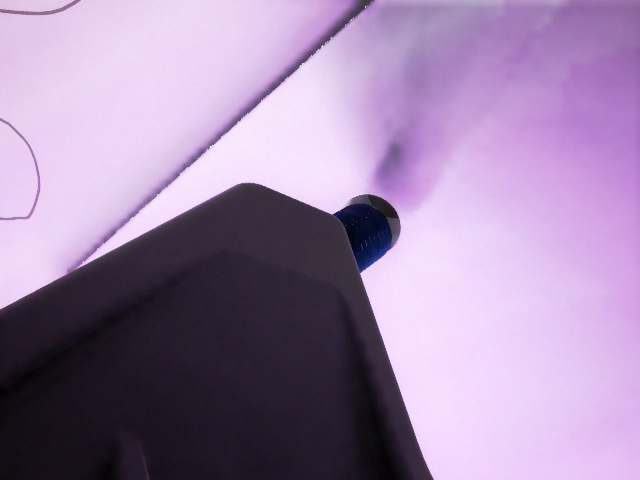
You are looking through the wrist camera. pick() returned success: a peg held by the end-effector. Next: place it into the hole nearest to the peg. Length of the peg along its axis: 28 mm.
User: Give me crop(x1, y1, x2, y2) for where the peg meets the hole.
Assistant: crop(280, 110, 440, 270)
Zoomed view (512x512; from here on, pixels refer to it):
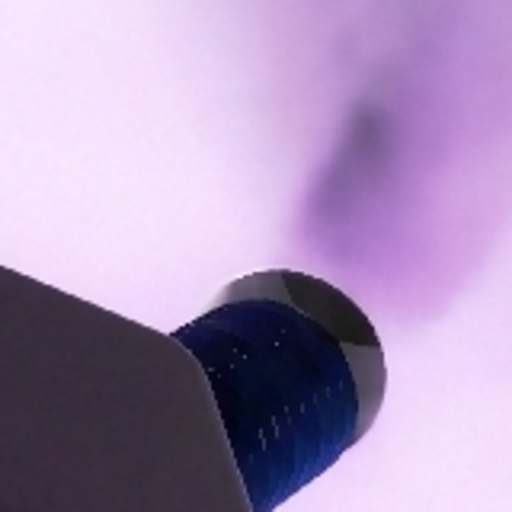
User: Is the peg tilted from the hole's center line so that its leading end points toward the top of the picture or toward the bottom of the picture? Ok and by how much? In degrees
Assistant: 6.7° down
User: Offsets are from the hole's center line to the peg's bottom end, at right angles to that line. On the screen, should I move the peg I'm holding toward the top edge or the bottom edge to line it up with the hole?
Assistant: bottom
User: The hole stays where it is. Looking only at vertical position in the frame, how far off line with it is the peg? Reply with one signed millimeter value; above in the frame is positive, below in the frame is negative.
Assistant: +2.1 mm
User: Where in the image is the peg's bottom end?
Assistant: (268, 391)
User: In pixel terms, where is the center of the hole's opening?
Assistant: (284, 368)
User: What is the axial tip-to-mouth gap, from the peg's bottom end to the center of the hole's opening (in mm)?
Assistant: 7.1
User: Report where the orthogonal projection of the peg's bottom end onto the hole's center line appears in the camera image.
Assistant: (235, 433)
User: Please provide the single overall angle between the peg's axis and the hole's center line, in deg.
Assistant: 9.6
